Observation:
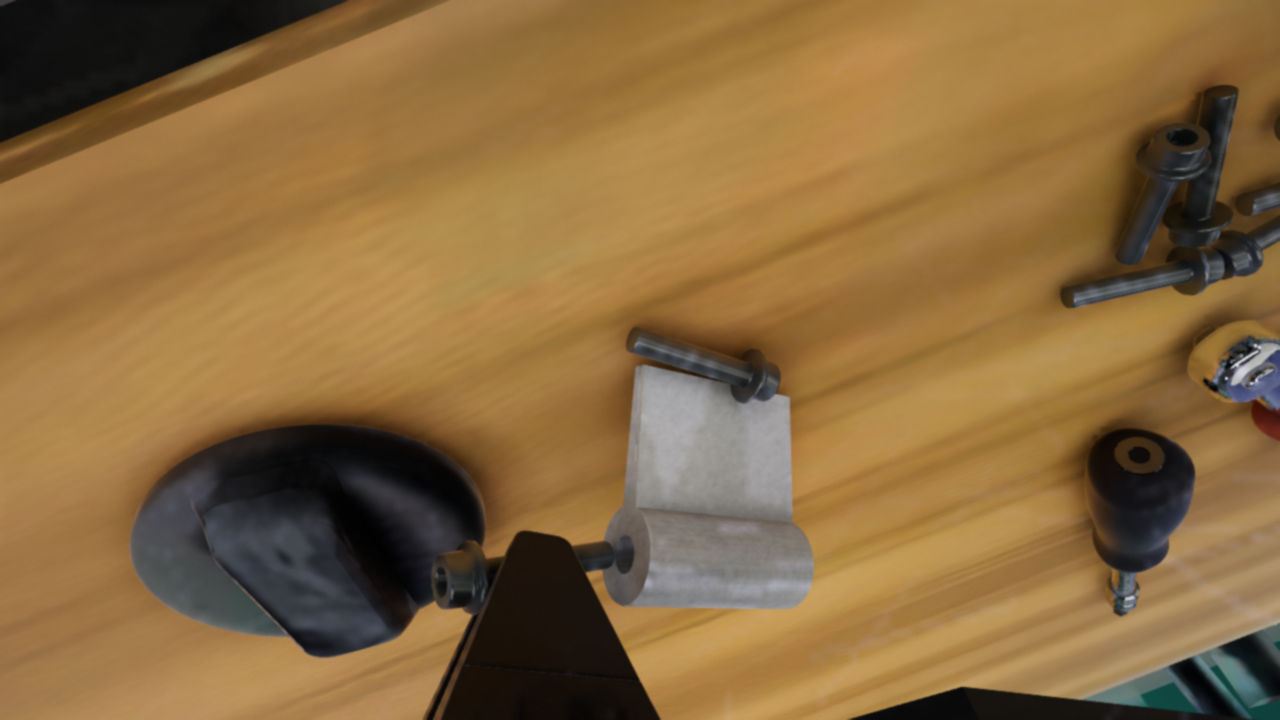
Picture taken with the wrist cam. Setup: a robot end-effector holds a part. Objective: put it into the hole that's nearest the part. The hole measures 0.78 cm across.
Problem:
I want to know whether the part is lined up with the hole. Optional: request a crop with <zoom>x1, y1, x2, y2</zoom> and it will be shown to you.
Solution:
<zoom>540, 510, 640, 610</zoom>
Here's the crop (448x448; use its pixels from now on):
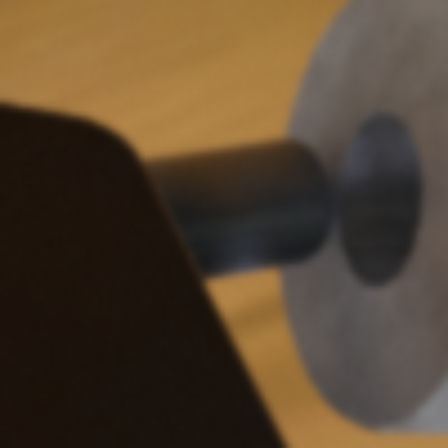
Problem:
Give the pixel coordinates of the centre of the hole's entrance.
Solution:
[379, 199]
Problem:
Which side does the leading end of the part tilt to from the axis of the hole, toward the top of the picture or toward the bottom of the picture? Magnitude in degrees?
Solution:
up, 10 deg
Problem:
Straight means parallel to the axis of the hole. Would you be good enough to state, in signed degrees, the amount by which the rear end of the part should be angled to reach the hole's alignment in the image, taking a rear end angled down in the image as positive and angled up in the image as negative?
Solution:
-10°
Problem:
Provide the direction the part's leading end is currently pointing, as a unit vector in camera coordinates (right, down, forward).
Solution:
[0.78, 0.04, 0.62]
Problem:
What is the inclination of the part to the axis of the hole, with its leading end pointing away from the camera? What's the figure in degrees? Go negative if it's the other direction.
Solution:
7
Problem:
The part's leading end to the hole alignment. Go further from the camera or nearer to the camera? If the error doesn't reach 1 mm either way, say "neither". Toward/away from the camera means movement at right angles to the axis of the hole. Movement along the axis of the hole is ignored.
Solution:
nearer
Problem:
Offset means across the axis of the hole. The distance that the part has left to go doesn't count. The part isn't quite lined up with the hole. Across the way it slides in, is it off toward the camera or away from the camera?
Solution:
away
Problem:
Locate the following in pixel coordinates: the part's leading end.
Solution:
[300, 198]
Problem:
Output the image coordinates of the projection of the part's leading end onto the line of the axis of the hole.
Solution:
[340, 196]
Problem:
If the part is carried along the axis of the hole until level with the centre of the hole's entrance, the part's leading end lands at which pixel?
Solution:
[338, 200]
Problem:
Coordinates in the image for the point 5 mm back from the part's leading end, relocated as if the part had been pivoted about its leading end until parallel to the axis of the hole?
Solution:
[206, 192]
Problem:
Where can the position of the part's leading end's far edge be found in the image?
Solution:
[265, 197]
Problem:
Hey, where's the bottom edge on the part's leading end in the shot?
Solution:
[305, 261]
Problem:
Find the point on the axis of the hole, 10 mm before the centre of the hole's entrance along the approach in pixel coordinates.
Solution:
[187, 187]
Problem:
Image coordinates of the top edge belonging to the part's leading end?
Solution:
[296, 135]
